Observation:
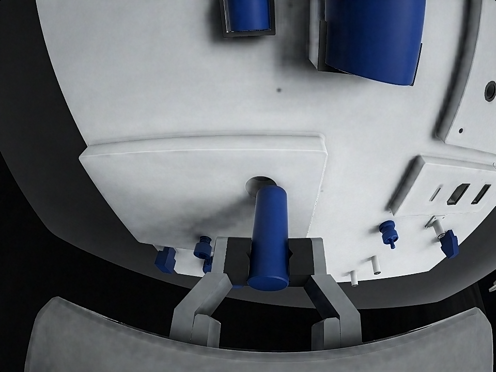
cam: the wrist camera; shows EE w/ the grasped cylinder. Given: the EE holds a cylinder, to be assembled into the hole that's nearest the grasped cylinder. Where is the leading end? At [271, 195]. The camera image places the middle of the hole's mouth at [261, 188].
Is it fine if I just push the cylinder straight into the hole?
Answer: Not yet. Swing the cylinder's back end 4° to the far side, pivoting on its leading end. Move the cylinder 6 mm left and 4 mm to the near side. Then push it straight in.
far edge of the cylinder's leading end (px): [270, 206]
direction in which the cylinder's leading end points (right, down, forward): [0.10, -0.67, 0.74]
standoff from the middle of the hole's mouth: 2 mm
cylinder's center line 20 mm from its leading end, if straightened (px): [270, 227]
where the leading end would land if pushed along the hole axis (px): [271, 193]
